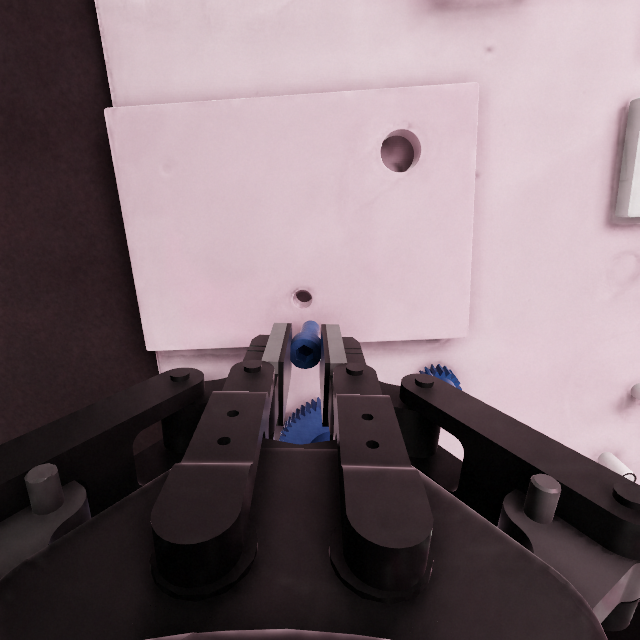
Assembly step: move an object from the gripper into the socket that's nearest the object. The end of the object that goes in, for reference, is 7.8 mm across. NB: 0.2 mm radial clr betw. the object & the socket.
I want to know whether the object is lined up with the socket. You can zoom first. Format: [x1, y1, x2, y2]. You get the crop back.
[250, 260, 350, 360]
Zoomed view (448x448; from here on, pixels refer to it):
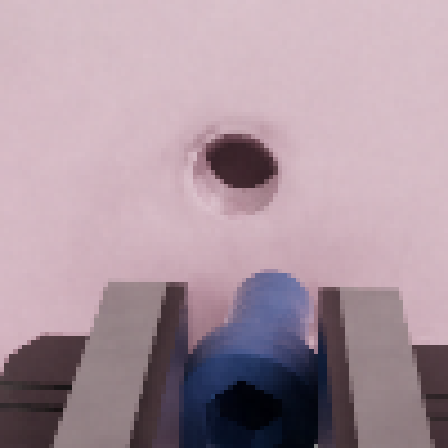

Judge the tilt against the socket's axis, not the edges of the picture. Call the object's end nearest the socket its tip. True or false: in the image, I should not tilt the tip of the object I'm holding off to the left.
False

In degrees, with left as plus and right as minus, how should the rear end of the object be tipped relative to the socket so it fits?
-2°

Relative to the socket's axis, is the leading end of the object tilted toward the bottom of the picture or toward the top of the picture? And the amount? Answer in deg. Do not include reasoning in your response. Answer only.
4° up

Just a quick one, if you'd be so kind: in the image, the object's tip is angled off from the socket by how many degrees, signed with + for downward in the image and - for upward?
-4°
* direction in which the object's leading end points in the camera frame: [0.06, -0.33, 0.94]

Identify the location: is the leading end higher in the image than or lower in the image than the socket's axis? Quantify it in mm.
10.5 mm lower
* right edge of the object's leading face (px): [313, 308]
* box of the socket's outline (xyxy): [193, 135, 276, 217]
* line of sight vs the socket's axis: 13°
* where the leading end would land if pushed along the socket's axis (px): [277, 278]
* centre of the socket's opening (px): [235, 176]
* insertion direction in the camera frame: [0.03, -0.27, 0.96]
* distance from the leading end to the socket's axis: 11.3 mm
